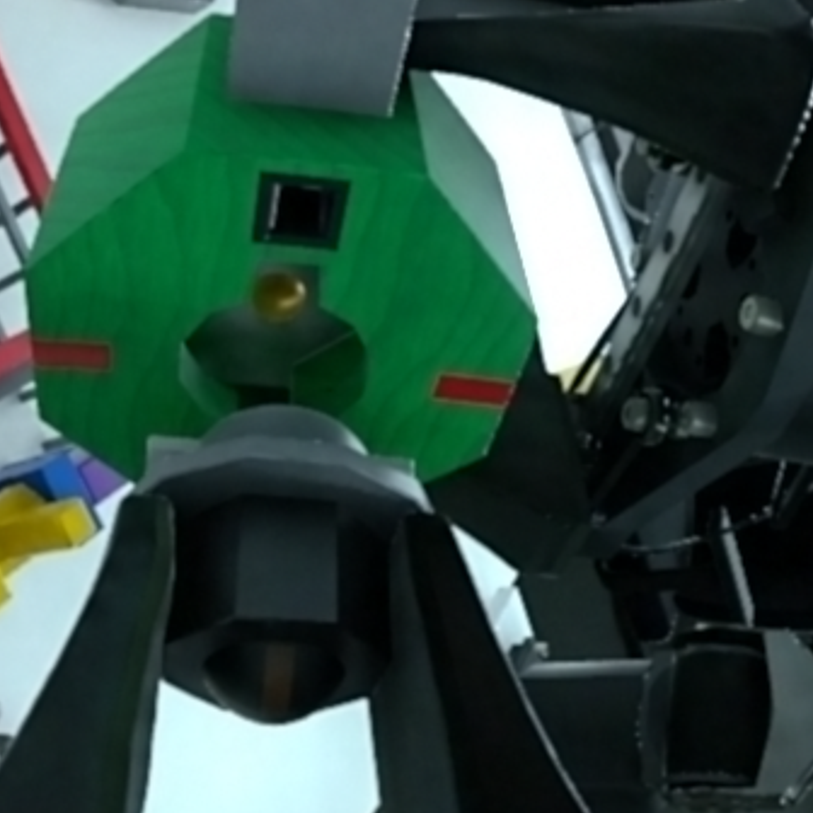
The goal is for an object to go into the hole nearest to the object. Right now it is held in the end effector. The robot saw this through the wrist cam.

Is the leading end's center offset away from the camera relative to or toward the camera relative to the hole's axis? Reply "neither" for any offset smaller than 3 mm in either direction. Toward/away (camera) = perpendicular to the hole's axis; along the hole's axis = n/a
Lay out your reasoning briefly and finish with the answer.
Leading end at (280, 455), hole at (275, 368)
Gap along the axis ≈ 8.6 mm
Pushed straight in, it lands at (281, 409)
Its miss has a component of 40.5 px away from the camera
Scale that way ≈ 5.07 px/mm
Offset = 40.5 / 5.07 = 8.0 mm
So: Away
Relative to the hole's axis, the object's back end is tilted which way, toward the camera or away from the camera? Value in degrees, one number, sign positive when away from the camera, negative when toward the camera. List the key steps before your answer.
If it were straight, the object would be seen about 50° from end-on
It's seen about 52° from end-on
Its back end leans 52 - 50 = 2° away from the camera, so its leading end points toward the camera
So: +2
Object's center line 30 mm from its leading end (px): (273, 657)
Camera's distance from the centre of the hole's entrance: 12.8 cm
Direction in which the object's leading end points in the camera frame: [0.01, -0.86, 0.50]
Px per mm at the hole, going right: 7.5
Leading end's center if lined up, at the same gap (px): (274, 415)
